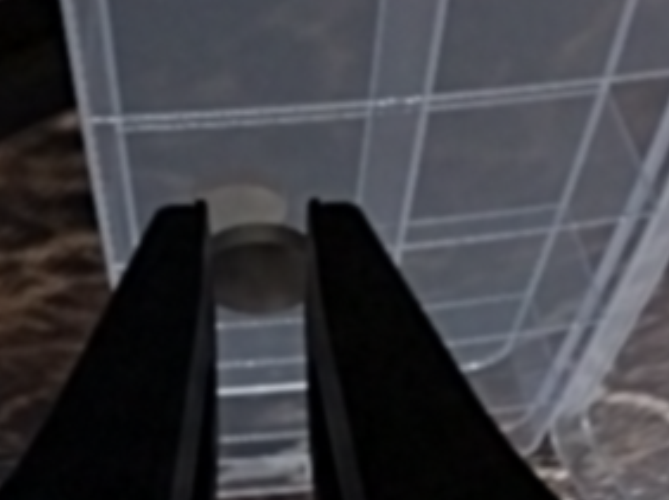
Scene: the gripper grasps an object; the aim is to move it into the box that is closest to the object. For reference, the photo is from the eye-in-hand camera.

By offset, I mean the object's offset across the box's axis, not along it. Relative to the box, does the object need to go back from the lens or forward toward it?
Forward toward the lens, 4.1 mm.

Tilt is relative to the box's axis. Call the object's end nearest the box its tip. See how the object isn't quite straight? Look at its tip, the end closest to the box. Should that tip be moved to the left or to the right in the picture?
Left

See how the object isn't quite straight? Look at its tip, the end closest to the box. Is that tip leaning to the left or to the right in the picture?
Right

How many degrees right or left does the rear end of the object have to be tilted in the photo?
4° right.

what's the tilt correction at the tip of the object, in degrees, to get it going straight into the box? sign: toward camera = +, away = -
+5°
